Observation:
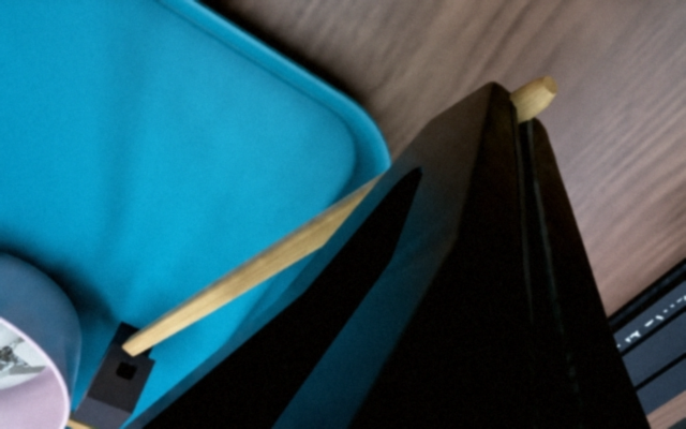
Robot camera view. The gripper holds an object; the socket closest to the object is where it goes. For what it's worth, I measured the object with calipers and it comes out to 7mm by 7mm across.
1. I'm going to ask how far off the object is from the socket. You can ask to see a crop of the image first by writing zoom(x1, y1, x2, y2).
zoom(70, 290, 180, 400)
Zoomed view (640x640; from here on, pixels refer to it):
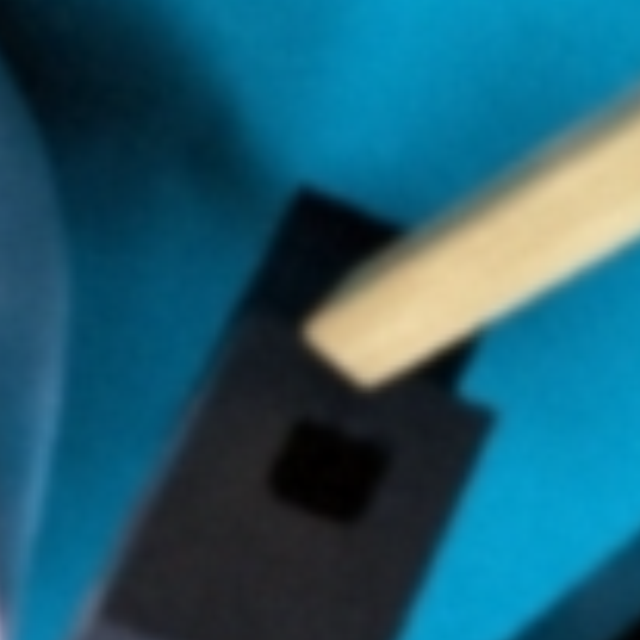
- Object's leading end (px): (363, 327)
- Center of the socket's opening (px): (331, 465)
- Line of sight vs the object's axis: 13°
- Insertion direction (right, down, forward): [-0.49, 0.49, 0.72]
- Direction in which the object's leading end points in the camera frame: [-0.50, 0.31, 0.81]
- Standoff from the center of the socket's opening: 6 mm
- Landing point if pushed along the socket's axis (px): (343, 354)
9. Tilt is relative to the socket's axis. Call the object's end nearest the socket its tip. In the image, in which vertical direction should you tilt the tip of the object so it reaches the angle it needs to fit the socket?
Down
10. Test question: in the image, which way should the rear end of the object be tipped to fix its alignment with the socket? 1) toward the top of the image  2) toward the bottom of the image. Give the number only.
1
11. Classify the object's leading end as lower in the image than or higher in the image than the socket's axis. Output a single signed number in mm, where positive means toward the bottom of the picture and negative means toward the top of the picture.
-9
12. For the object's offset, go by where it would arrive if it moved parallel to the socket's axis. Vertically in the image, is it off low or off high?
High
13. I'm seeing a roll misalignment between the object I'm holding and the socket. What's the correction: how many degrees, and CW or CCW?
15° CCW
